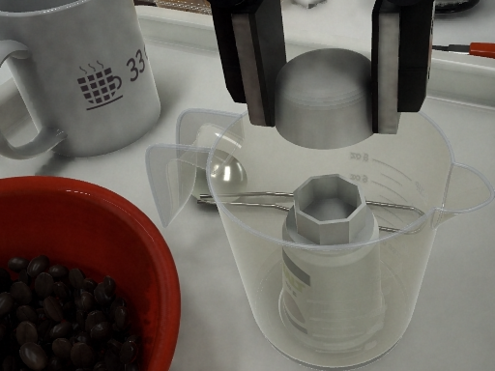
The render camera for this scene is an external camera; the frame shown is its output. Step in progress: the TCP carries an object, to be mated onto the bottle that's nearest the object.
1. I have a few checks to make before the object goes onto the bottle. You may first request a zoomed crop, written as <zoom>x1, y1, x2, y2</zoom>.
<zoom>170, 20, 440, 290</zoom>
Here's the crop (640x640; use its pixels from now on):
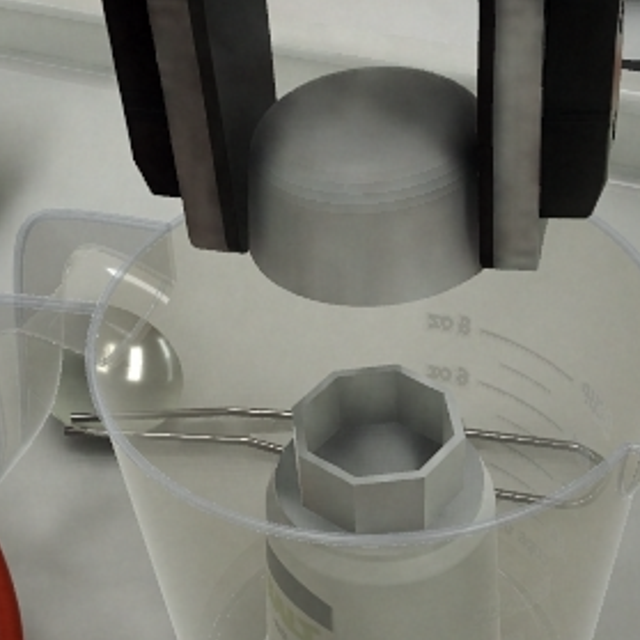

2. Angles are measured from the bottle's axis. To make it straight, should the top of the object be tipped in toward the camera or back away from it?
It should be tipped 1.5 degrees in toward the camera.

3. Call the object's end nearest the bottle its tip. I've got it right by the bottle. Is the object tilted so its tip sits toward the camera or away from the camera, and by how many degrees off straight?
Tip toward the camera, 1.5°

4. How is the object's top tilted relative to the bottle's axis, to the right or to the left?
left

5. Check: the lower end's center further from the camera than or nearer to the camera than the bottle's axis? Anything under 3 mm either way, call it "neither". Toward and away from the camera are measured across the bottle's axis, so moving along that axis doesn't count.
nearer

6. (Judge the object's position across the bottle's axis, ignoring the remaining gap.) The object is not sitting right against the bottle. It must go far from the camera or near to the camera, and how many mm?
Far from the camera, by 7.5 mm.

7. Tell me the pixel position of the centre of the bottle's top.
(376, 421)

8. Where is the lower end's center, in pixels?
(375, 227)

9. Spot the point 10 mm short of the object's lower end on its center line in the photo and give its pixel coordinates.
(371, 158)

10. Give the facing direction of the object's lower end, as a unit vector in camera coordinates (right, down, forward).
[0.15, 0.75, 0.65]

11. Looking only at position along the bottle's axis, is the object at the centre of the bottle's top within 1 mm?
no

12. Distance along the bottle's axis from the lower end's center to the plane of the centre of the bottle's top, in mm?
41.4 mm

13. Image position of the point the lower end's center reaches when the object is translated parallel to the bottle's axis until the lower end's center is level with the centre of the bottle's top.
(381, 457)
